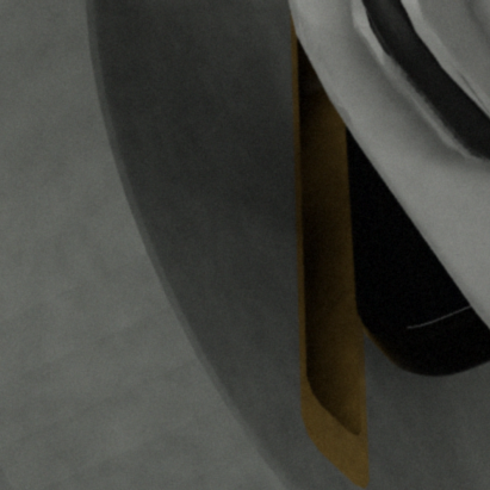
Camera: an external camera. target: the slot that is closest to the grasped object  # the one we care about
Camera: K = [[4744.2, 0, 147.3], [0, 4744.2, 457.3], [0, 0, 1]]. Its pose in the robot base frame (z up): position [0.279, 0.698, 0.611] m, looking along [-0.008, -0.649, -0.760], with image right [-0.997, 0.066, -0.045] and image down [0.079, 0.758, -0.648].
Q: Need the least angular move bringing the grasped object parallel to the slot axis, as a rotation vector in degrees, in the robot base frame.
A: [0, 3, 0]
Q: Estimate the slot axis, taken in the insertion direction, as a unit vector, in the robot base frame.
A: [0.84, -0.06, -0.54]
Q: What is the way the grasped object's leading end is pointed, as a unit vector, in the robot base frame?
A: [0.87, -0.06, -0.49]
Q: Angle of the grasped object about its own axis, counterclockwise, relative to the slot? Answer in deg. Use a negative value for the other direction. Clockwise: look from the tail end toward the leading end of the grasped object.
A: 1.2
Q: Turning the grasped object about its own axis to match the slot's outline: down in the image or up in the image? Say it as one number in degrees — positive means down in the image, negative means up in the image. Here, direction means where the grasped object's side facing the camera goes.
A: -1.2
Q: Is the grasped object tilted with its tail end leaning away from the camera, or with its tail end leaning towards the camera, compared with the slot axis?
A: away
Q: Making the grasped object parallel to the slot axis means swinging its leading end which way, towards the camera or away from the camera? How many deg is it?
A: away, 2.5°
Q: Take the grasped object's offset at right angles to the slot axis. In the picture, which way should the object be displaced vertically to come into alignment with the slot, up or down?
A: Down
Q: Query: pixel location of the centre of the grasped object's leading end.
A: (359, 199)
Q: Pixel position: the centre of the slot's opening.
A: (327, 220)
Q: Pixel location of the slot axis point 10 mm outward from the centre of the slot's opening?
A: (385, 193)
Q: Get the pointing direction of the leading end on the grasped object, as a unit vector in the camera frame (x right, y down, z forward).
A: [-0.85, 0.35, 0.40]
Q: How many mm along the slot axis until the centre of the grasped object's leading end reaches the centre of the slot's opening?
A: 6.4 mm
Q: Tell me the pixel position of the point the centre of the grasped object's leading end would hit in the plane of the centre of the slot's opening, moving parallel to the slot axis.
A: (322, 216)
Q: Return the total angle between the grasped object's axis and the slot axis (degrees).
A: 3.2°
